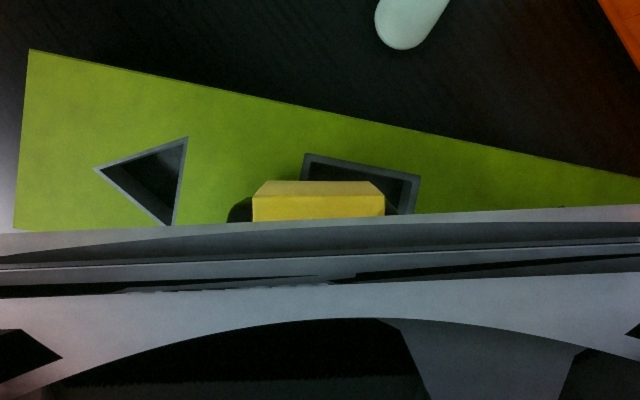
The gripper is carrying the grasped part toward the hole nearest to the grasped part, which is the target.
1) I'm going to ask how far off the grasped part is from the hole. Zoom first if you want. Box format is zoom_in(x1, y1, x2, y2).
zoom_in(140, 30, 490, 380)
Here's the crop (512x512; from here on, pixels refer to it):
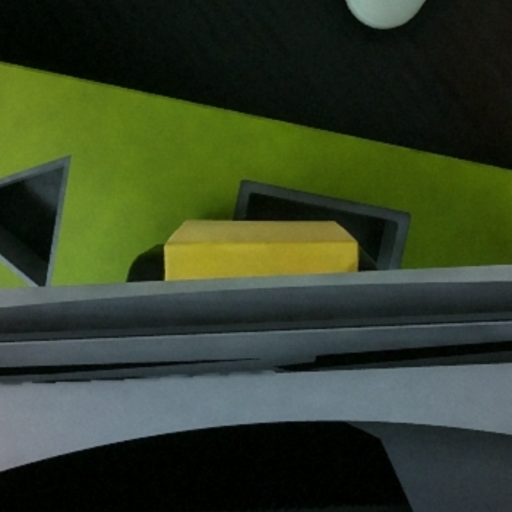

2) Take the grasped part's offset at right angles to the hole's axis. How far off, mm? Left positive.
10.9 mm

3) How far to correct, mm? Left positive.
-10.9 mm

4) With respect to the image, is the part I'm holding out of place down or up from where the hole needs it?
down

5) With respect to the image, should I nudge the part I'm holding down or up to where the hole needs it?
up

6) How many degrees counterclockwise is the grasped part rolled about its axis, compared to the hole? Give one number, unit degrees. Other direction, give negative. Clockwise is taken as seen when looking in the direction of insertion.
11
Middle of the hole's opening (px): (309, 280)
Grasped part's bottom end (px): (262, 293)
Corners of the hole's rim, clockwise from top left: (250, 190), (402, 222), (367, 365), (220, 335)
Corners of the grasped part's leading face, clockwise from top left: (184, 219), (339, 220), (336, 364), (186, 364)
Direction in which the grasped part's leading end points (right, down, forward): [-0.01, -0.16, 0.99]

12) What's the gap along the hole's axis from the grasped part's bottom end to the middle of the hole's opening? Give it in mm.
Can't tell exactly when looking along the axis: about 0 to 11 mm. A side view would settle it.
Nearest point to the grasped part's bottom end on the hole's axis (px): (310, 283)
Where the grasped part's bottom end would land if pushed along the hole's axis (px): (262, 290)
